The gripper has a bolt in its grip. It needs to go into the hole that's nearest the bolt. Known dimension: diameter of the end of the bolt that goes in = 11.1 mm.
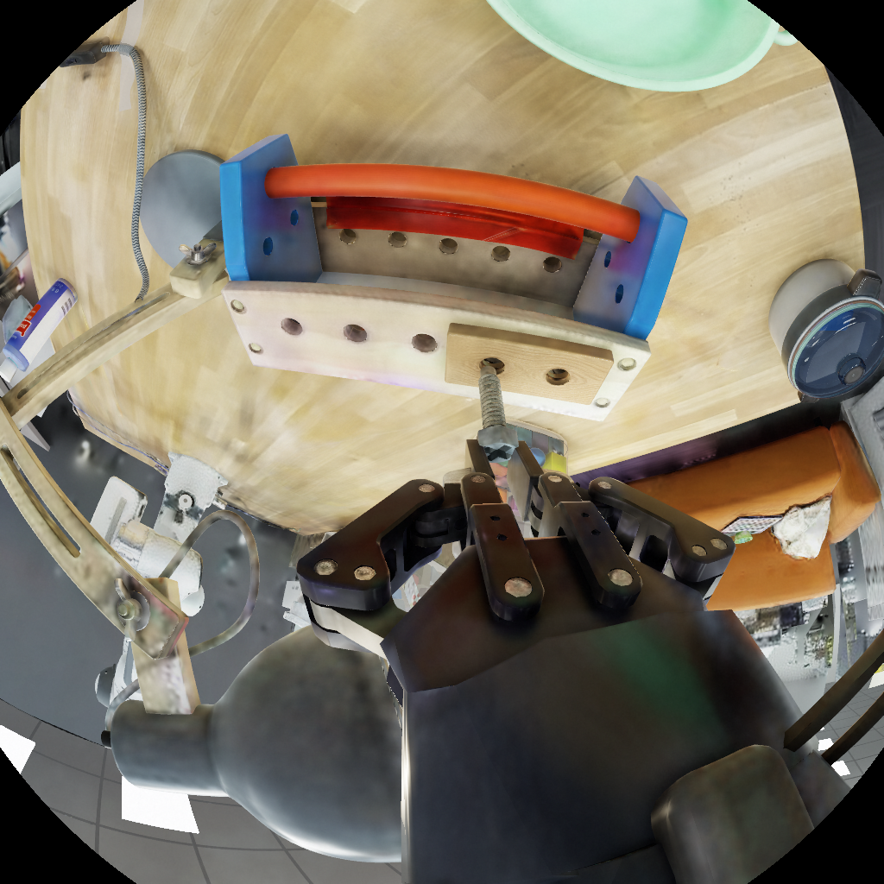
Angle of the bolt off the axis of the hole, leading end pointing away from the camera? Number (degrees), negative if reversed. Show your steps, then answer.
Leading end at (487, 370)
50 mm back along its center line: (497, 451)
If it were straight, that would be at (478, 452)
The difference has a component of 0.9 px towards the camera
At about 1.07 px/mm, that's 0.9 / 1.07 = 0.8 mm
Its tail end leans asin(0.8 / 50) = 1° that way, so its leading end points away from the camera
Answer: 1
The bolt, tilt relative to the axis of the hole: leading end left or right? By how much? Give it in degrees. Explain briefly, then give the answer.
Leading end at (487, 370)
50 mm back along its center line: (497, 451)
If it were straight, that would be at (478, 452)
The difference has a component of 18.2 px right
At about 2.18 px/mm, that's 18.2 / 2.18 = 8.3 mm
Its tail end leans asin(8.3 / 50) = 10° that way, so its leading end points left
Answer: Left, 10°
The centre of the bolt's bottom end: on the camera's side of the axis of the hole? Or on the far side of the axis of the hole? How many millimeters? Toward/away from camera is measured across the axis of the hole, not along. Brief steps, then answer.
Leading end at (487, 370), hole at (492, 366)
Gap along the axis ≈ 2.4 mm
Pushed straight in, it lands at (488, 367)
Its miss has a component of 0.9 px away from the camera
Scale that way ≈ 1.25 px/mm
Offset = 0.9 / 1.25 = 0.7 mm
Answer: Far side, 0.7 mm
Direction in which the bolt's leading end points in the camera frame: [-0.02, -0.85, 0.52]
